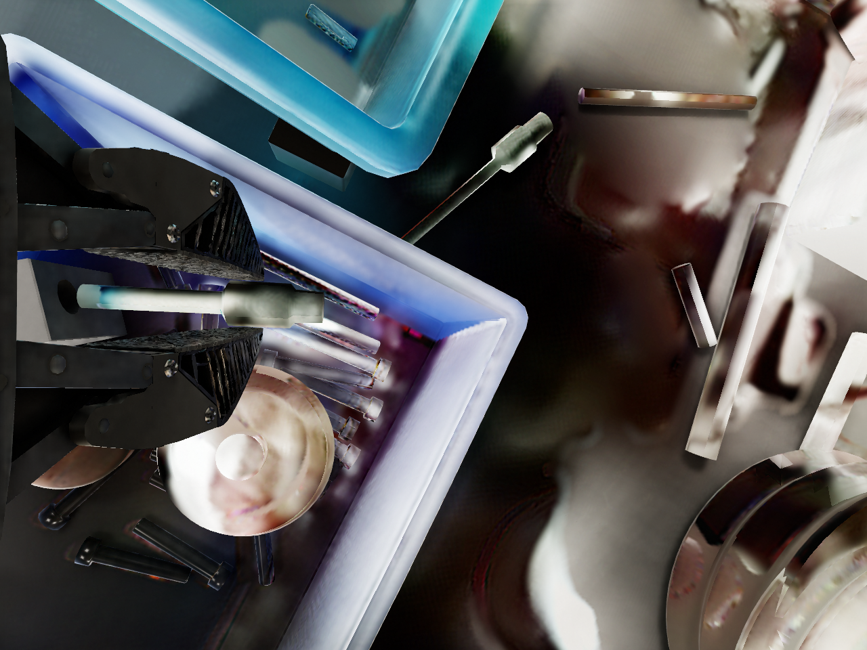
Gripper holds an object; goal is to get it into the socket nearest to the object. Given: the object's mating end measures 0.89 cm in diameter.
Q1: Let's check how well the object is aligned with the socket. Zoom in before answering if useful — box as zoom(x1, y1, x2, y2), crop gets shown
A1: zoom(40, 220, 190, 370)
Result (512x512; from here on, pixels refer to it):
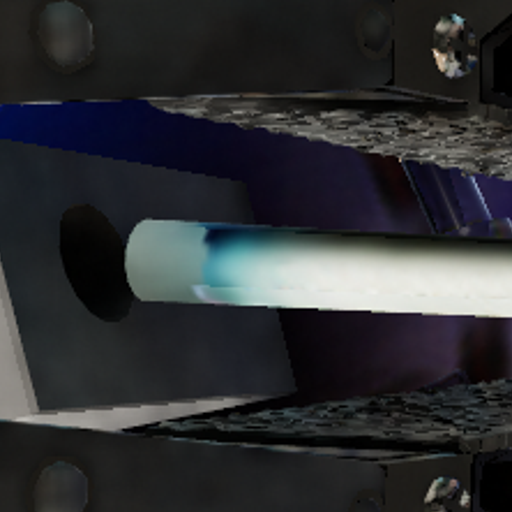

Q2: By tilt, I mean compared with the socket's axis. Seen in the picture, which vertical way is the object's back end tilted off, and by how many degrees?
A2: Down, 14.7°

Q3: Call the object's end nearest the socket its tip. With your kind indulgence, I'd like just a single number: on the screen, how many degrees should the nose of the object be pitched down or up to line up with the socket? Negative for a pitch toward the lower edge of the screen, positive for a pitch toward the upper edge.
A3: -14.7°

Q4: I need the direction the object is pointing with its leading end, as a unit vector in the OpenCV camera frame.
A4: [-0.99, -0.04, -0.16]

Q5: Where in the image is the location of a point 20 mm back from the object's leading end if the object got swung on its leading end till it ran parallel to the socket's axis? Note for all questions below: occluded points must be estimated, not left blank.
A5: [339, 223]

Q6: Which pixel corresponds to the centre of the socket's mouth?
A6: [97, 262]

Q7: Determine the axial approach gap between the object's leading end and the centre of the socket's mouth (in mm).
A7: 3.9

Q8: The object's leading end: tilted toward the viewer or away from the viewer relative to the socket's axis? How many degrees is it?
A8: 2.5° away

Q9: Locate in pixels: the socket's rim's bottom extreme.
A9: [117, 322]

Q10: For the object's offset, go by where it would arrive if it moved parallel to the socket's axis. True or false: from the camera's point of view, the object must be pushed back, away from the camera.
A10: False

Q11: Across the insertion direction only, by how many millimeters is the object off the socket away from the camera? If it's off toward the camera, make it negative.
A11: +2.1 mm

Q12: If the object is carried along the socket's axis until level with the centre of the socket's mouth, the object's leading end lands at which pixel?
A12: [109, 267]

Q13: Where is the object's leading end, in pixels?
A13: [147, 260]
